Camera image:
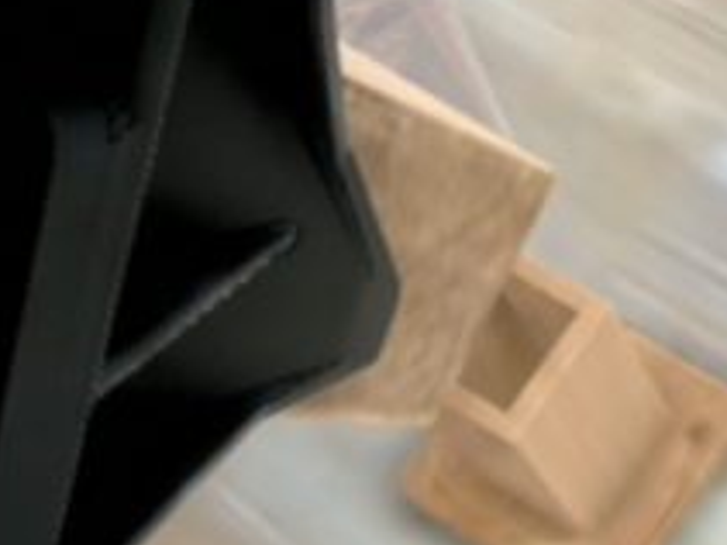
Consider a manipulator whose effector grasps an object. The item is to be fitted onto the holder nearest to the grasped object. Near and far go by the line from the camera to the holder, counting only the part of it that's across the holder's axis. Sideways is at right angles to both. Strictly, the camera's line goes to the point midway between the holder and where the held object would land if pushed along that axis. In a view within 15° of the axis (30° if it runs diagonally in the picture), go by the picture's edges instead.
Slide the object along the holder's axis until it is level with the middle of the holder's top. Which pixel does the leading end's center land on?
[471, 352]
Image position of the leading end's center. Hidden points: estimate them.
[383, 235]
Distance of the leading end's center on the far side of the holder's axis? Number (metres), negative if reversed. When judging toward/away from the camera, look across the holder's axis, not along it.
-0.0011
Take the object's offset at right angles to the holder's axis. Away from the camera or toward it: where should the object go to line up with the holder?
Away from it
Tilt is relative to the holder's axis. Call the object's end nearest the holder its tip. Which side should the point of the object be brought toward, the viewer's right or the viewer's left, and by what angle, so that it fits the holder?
The viewer's left, 19°
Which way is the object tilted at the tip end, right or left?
Right
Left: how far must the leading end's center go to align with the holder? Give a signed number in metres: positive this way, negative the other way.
-0.0049
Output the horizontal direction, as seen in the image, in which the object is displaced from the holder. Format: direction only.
left
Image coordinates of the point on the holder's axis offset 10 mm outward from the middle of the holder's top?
[473, 306]
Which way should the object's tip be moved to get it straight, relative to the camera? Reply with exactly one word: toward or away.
toward
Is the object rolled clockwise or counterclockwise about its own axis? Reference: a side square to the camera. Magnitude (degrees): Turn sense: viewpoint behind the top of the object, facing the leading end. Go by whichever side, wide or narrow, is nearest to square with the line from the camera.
14° clockwise
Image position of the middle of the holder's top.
[491, 332]
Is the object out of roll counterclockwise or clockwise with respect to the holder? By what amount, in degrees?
0°
